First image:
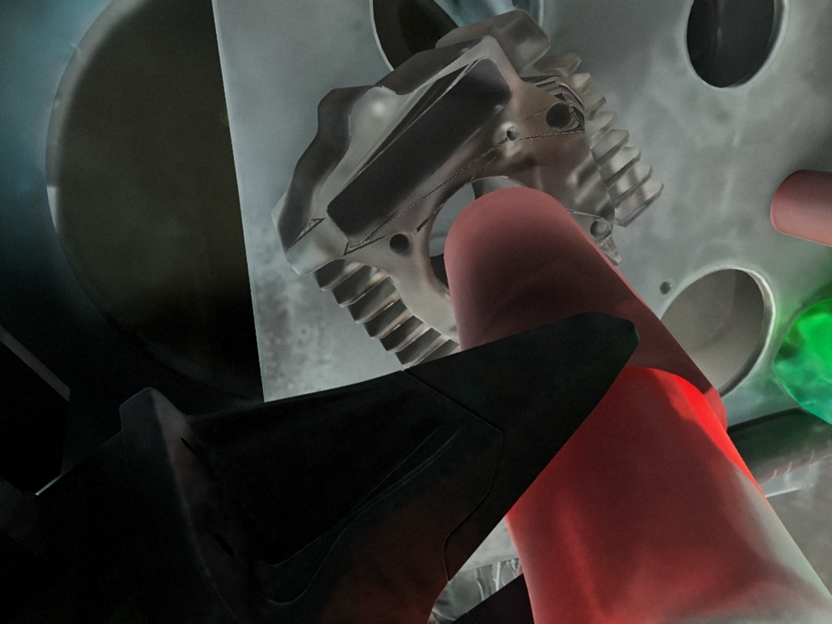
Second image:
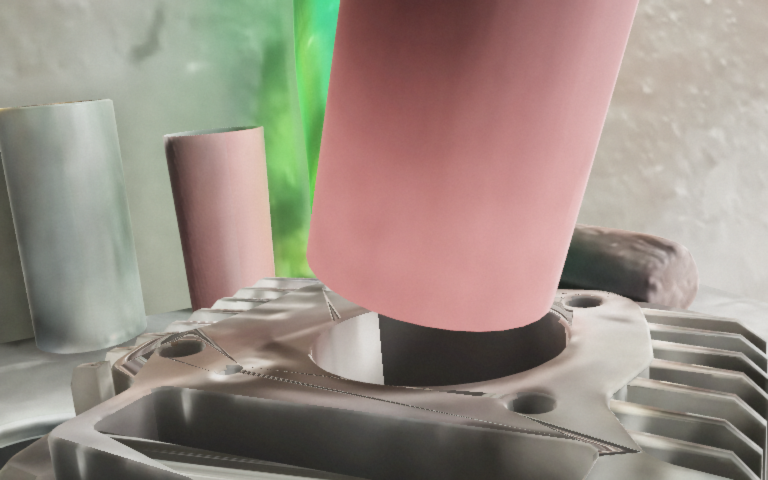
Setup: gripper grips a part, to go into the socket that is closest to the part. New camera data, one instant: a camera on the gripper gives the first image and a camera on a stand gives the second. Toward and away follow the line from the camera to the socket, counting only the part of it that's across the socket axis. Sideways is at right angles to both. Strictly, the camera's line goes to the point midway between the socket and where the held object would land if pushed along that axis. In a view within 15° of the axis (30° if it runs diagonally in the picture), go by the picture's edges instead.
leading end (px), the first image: (510, 252)
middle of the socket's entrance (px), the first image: (491, 244)
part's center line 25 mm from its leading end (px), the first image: (526, 285)
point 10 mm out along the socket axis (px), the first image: (503, 250)
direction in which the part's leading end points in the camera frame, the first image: [-0.04, -0.50, 0.86]
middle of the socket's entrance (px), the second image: (438, 334)
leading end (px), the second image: (429, 269)
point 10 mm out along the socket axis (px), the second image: (434, 283)
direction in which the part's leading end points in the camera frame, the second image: [-0.17, 0.92, 0.37]
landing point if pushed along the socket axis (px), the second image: (434, 333)
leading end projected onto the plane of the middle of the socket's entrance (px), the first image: (495, 243)

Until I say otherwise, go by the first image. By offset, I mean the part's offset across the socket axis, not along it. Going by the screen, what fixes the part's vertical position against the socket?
Bring it lower

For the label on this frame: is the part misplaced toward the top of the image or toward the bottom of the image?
Top

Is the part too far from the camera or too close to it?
Too far from the camera, by 1.2 mm.

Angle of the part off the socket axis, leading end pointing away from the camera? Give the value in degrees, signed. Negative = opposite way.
8.3

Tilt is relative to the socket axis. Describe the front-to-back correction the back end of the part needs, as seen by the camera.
Leaning away from the camera

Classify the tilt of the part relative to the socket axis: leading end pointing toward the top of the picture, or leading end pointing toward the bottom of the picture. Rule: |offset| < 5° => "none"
up

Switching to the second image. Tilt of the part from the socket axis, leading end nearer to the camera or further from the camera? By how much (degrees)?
9.4° further

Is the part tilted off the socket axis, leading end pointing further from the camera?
yes

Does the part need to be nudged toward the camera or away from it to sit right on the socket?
Toward it

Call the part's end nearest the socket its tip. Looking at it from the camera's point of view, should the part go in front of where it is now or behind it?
front
